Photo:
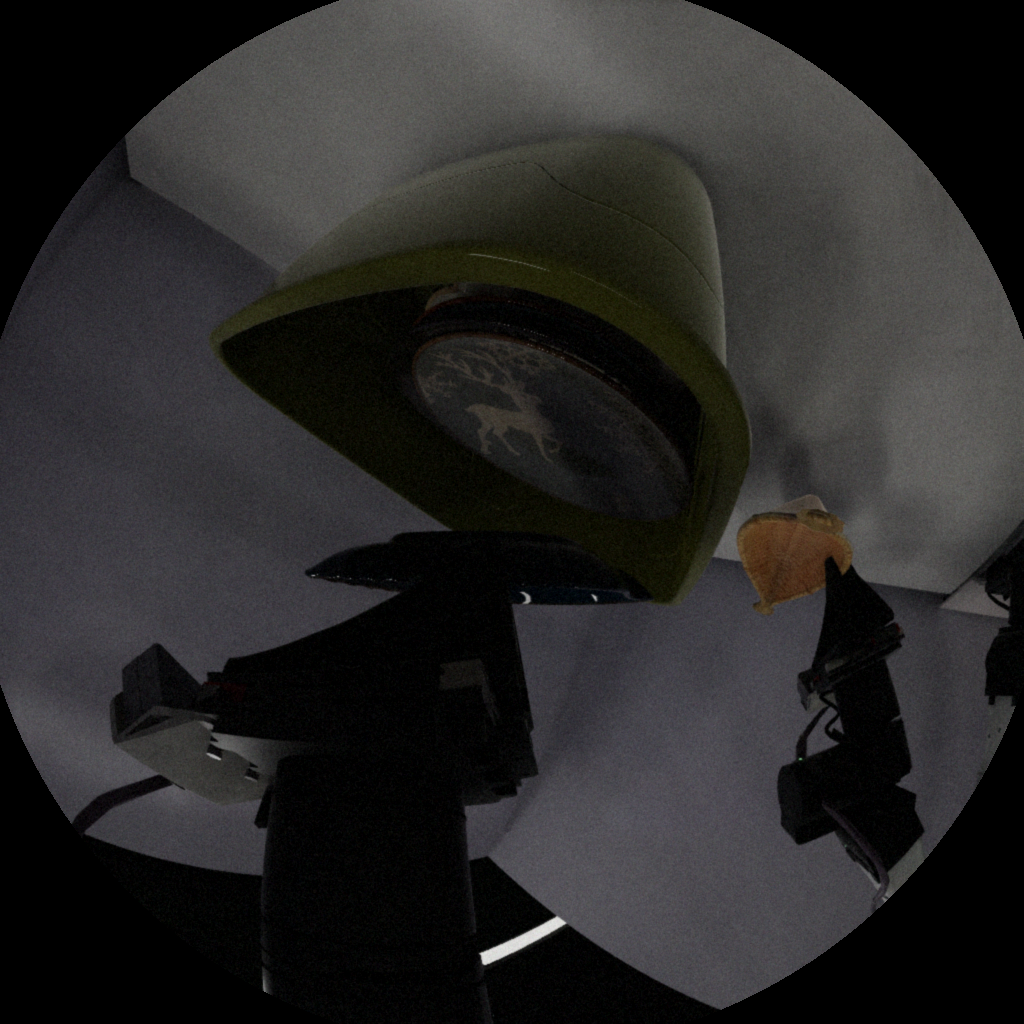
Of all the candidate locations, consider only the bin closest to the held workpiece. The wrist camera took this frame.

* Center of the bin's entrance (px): (492, 512)
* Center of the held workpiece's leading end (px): (506, 548)
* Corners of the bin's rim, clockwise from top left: (199, 348), (775, 278), (671, 609), (463, 537)
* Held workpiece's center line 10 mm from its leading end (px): (506, 564)
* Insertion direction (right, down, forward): [0.38, -0.90, 0.22]
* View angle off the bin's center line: 79 degrees
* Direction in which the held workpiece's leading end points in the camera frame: [0.04, -0.96, 0.29]
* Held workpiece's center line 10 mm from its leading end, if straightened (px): (500, 563)
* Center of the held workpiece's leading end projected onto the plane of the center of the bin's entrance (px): (519, 519)

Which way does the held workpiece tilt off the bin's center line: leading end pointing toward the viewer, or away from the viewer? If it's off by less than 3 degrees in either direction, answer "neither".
Away

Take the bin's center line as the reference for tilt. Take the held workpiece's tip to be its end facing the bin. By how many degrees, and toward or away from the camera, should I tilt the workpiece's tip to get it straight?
5 degrees, toward the camera.

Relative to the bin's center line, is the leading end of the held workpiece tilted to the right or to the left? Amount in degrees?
Left, 20 degrees

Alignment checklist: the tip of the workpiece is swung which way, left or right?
left

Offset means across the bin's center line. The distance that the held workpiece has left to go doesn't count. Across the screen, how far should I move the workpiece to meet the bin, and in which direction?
18.1 mm to the left

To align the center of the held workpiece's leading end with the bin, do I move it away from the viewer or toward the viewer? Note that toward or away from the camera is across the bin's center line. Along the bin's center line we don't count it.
Away
